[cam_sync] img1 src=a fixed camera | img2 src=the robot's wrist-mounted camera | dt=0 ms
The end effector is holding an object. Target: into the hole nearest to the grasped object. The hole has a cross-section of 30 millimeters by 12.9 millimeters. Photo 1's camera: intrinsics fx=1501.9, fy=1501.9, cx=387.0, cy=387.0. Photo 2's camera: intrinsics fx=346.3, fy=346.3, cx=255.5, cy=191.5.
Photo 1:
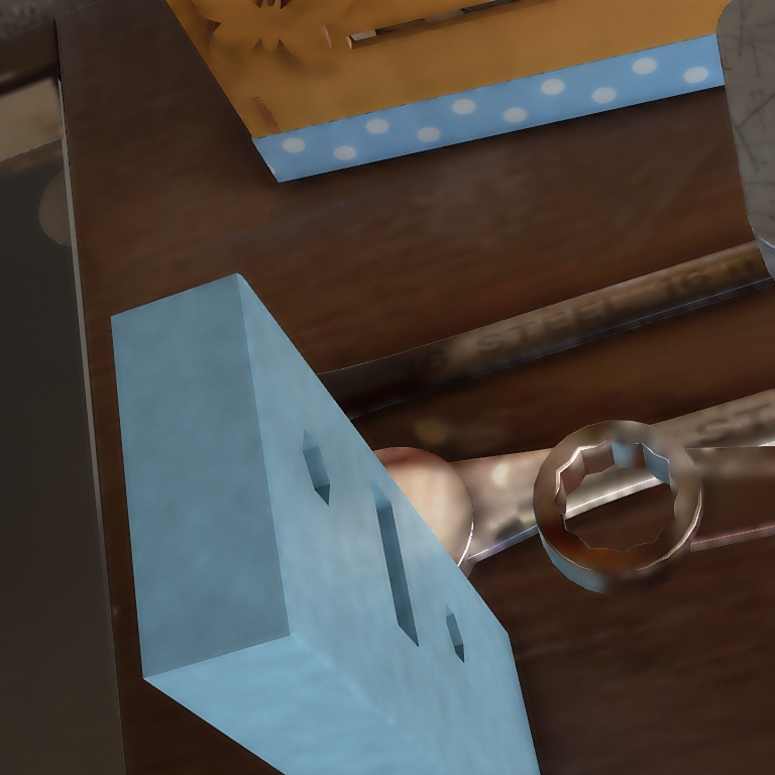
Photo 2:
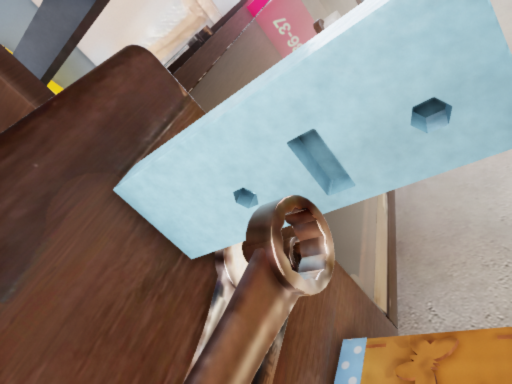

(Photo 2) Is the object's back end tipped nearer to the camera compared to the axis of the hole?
yes
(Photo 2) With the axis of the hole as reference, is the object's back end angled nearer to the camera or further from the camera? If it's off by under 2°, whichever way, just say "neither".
nearer
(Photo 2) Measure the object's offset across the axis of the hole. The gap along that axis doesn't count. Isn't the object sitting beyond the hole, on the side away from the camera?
Yes
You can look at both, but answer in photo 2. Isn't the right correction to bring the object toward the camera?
Yes
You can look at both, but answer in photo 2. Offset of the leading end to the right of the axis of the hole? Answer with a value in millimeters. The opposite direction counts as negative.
0
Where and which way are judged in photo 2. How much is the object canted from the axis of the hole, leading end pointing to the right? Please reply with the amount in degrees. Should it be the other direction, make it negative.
10
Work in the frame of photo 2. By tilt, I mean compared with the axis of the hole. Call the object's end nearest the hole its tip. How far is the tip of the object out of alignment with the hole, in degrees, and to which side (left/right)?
10 degrees, right
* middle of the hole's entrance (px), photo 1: (394, 560)
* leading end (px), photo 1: (535, 516)
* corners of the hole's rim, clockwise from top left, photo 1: (369, 474), (391, 502), (419, 648), (397, 624)
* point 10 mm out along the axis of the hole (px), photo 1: (446, 545)
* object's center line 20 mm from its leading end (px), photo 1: (647, 503)
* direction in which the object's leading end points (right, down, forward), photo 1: [-0.98, 0.13, 0.17]
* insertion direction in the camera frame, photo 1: [-0.94, 0.30, 0.18]
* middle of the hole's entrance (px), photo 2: (321, 164)
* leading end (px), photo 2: (308, 215)
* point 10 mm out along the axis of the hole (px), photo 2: (317, 180)
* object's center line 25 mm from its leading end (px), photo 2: (279, 269)
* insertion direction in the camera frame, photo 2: [0.28, -0.65, 0.71]
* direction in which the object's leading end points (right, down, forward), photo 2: [0.44, -0.57, 0.70]
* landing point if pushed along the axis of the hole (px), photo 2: (320, 167)
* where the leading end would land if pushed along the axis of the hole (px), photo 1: (395, 558)
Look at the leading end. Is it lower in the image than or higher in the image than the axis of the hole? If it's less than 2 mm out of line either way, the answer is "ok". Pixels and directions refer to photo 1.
ok
